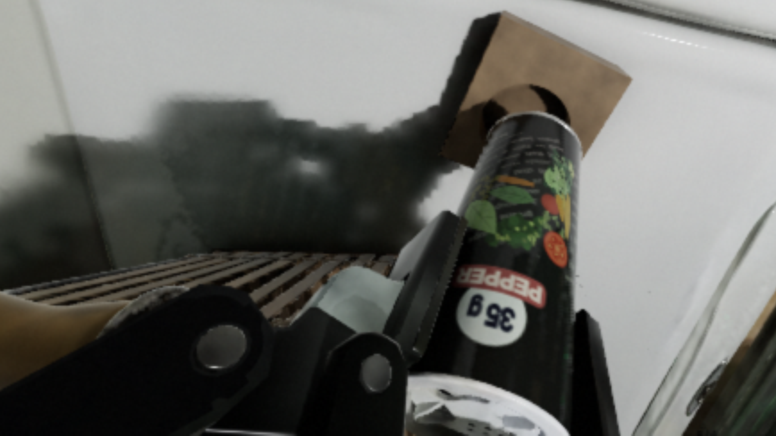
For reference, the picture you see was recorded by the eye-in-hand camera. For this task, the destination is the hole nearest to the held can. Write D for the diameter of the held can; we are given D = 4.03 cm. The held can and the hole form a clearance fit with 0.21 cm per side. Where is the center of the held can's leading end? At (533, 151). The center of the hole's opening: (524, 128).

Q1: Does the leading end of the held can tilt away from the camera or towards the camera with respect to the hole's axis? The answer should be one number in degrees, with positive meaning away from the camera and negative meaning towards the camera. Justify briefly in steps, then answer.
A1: If it were straight, the held can would be seen about 28° from end-on
It's seen about 38° from end-on
Its tail end leans 38 - 28 = 10° away from the camera, so its leading end points towards the camera
Answer: -10

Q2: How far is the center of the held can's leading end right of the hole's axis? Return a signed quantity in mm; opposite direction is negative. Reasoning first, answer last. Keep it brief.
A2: Leading end at (533, 151), hole at (524, 128)
Gap along the axis ≈ 24.6 mm
Pushed straight in, it lands at (531, 127)
Its miss has a component of 7.0 px right
Scale that way ≈ 2.06 px/mm
Offset = 7.0 / 2.06 = 3.4 mm
Answer: 3.4

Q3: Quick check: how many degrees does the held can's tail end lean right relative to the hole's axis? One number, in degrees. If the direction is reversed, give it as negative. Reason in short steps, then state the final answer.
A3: Leading end at (533, 151)
50 mm back along its center line: (510, 251)
If it were straight, that would be at (538, 231)
The difference has a component of 29.1 px left
At about 3.4 px/mm, that's 29.1 / 3.4 = 8.6 mm
Its tail end leans asin(8.6 / 50) = 10° that way, so its leading end points right
Answer: -10
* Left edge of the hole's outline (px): (479, 129)
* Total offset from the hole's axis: 3.4 mm
